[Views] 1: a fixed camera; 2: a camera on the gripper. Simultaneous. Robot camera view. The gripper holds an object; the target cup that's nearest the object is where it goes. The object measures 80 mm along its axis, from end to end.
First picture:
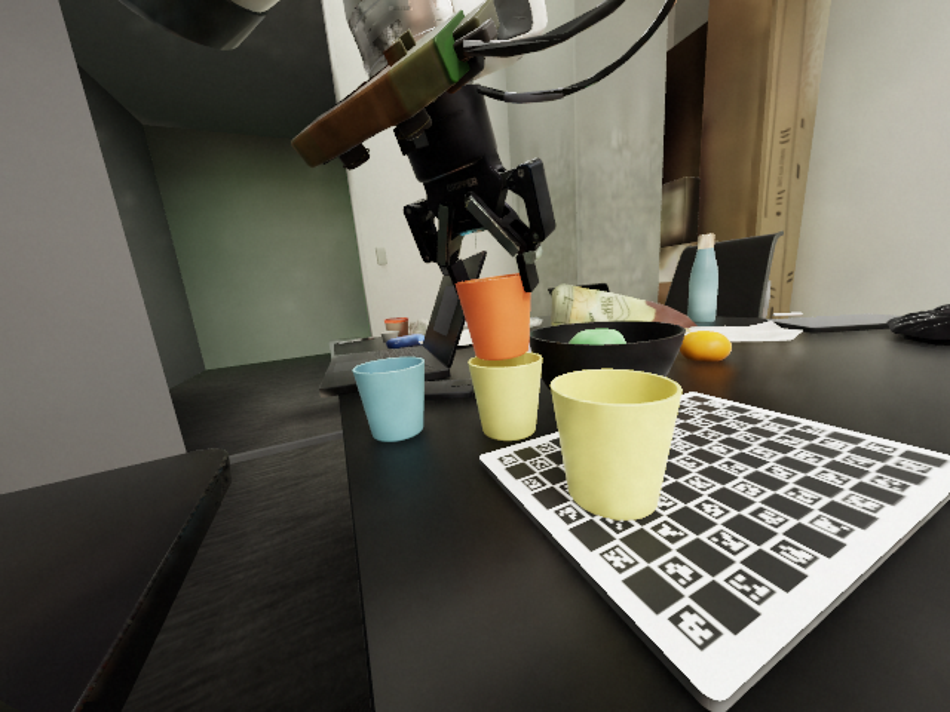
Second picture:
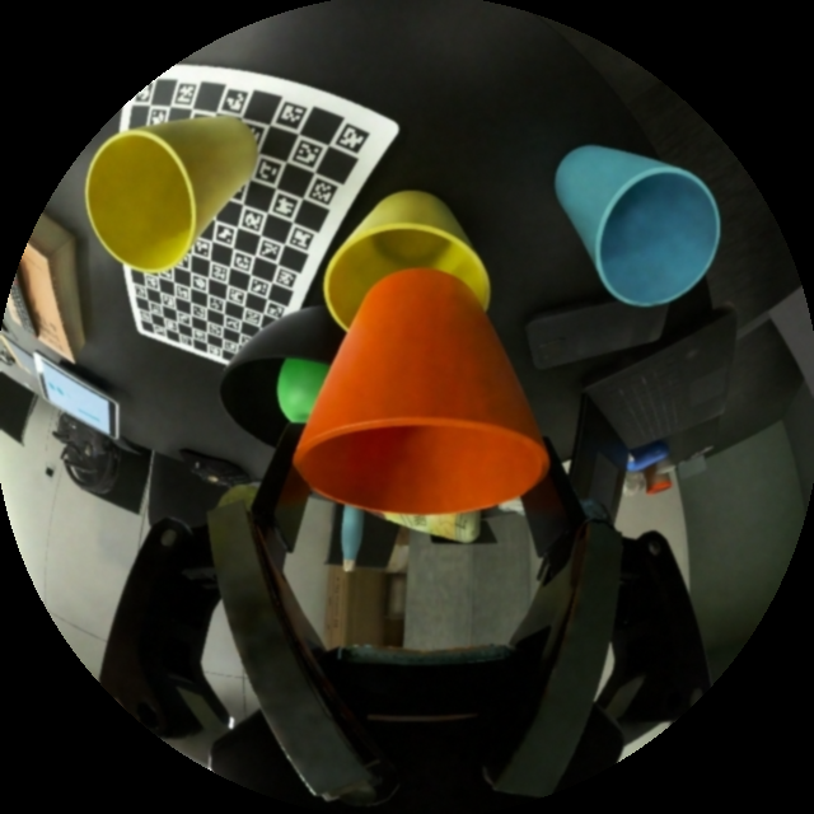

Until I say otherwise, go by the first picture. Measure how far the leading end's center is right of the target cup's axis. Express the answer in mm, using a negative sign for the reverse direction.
-2
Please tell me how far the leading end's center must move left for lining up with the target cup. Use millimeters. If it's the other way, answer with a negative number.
-2
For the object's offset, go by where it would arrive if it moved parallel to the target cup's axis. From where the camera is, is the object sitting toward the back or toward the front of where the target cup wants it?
back
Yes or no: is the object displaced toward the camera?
No
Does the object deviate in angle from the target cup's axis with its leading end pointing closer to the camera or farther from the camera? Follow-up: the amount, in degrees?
farther, 4°
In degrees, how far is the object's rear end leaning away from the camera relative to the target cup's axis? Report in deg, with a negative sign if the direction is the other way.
-4
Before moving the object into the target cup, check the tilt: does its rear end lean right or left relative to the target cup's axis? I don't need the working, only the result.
left
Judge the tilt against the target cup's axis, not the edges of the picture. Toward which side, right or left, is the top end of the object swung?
left
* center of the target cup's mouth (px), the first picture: x=504, y=358
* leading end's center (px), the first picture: x=502, y=352
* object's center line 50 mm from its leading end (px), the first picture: x=496, y=307
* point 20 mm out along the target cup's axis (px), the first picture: x=503, y=340
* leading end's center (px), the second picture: x=421, y=319
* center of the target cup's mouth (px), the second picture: x=406, y=299
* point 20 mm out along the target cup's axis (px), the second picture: x=403, y=329
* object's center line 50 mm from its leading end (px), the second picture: x=421, y=406
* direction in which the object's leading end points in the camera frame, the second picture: [0.03, -0.82, 0.57]
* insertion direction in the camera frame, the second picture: [0.05, -0.87, 0.49]
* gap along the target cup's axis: 4 mm
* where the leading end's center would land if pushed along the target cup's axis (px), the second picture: x=421, y=313
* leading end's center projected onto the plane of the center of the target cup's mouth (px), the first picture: x=502, y=356
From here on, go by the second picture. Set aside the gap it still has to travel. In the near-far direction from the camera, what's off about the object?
It's too far from the camera.
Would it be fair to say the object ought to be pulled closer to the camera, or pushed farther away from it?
pulled
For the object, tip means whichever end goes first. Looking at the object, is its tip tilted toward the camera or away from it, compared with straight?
away
